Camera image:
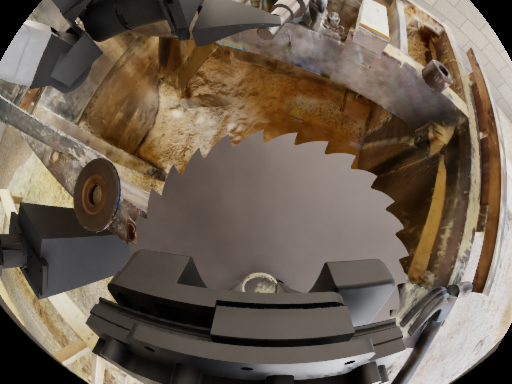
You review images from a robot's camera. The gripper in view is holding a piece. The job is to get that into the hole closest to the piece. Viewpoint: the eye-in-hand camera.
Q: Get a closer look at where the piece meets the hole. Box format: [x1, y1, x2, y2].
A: [220, 230, 320, 330]
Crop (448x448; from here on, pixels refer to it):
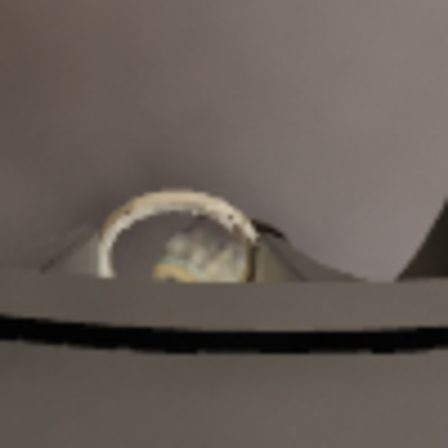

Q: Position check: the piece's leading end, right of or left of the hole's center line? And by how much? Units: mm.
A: left, 9 mm

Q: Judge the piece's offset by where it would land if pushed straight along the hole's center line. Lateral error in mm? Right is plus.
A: -9 mm

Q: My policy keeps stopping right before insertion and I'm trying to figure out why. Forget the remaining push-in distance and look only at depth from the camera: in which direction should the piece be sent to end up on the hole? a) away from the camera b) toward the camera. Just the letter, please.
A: a

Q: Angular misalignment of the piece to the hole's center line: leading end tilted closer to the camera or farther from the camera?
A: closer

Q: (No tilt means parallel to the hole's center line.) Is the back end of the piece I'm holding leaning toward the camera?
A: No.

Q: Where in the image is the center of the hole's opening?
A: (228, 283)

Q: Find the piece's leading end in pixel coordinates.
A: (177, 255)

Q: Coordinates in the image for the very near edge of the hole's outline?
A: (224, 214)

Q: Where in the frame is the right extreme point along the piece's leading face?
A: (260, 252)

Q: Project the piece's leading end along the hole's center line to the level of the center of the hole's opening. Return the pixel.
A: (178, 229)
